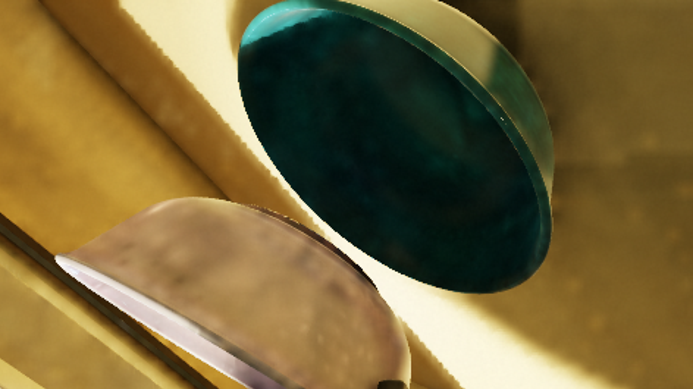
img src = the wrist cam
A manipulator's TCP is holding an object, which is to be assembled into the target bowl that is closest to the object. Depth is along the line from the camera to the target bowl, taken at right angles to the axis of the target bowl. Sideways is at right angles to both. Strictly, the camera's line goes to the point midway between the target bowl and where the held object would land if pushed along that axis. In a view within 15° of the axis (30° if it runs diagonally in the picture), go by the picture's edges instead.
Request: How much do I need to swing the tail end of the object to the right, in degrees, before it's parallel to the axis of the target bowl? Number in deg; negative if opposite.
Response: -8

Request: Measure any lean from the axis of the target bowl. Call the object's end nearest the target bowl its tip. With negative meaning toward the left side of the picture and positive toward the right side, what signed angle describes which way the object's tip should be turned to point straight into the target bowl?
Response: +8°

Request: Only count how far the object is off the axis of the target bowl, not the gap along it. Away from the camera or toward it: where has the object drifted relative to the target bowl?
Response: Away from it

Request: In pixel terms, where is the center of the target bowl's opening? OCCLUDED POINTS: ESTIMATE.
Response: x=370, y=177

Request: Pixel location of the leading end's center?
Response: x=299, y=263

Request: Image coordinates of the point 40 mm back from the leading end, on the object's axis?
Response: x=233, y=366

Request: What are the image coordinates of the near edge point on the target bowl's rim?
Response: x=457, y=77

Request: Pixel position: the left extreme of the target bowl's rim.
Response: x=242, y=65

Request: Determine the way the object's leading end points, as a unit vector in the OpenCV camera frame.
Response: [0.45, -0.76, 0.47]

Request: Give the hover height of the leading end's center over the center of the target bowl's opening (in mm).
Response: 30.6 mm

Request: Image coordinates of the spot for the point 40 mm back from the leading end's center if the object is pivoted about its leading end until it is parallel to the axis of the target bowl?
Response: x=219, y=356

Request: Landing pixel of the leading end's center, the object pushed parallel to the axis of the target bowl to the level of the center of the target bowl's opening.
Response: x=349, y=205

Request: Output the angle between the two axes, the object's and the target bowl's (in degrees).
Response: 8 degrees
